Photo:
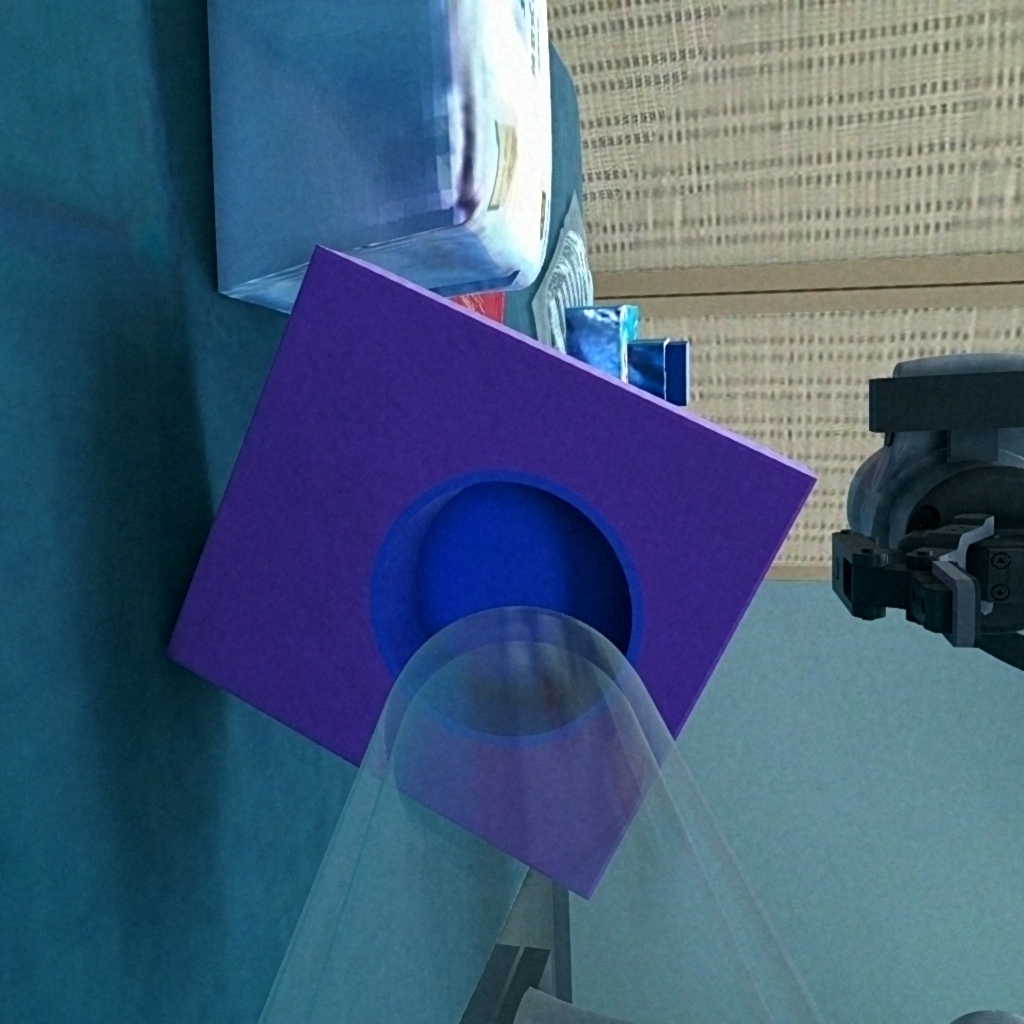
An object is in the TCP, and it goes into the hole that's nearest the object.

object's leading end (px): (517, 736)
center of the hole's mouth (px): (501, 611)
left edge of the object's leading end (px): (383, 736)
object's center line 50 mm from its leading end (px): (523, 832)
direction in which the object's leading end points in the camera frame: [-0.01, -0.11, 0.99]
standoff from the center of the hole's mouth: 15.2 mm
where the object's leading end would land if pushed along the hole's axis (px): (531, 714)
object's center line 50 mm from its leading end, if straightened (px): (455, 836)
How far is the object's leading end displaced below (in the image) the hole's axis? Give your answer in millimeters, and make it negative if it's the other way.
+27.5
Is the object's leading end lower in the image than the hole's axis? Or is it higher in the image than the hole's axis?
lower
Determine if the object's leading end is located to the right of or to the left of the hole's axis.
right
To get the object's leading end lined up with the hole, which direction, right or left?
left
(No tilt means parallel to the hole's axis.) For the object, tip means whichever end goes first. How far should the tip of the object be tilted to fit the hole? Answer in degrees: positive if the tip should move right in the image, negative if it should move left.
+15.1°
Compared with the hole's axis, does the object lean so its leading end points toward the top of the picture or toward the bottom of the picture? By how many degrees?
down, 1.9 degrees
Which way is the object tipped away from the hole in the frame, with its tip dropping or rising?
dropping
